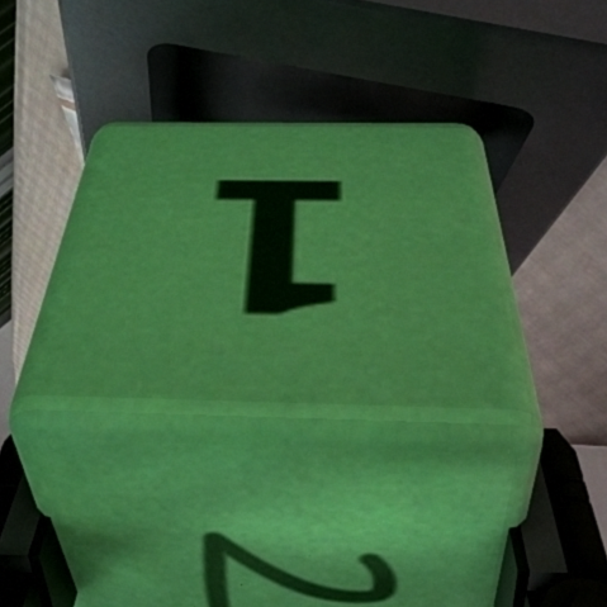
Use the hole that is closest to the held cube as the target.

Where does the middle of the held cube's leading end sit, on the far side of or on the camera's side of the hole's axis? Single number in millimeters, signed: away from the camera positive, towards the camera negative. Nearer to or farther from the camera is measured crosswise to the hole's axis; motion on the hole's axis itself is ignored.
1
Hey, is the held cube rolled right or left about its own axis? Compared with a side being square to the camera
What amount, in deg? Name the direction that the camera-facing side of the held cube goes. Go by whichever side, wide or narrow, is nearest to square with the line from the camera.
Left, 1.8°
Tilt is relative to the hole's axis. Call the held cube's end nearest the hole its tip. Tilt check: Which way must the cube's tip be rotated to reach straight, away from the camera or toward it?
The tip must be rotated 21.3° toward the camera.
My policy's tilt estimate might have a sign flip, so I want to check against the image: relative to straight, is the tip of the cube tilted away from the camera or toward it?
The tip is tilted away from the camera.
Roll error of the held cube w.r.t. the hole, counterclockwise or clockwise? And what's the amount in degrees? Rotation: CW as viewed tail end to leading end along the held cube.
Counterclockwise, 8.5°
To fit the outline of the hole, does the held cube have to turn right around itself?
Yes
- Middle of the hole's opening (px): (320,175)
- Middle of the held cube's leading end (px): (290,255)
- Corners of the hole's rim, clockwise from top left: (147,39), (552,113), (449,275), (154,218)
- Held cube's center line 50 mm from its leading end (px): (283,456)
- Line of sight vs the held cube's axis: 43.2°
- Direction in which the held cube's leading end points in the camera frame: [0.08, -0.65, 0.75]
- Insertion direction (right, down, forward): [0.19, -0.87, 0.46]
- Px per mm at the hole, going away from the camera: 2.4
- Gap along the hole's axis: 20 mm
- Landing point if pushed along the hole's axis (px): (304,175)
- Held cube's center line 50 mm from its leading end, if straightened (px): (248,494)
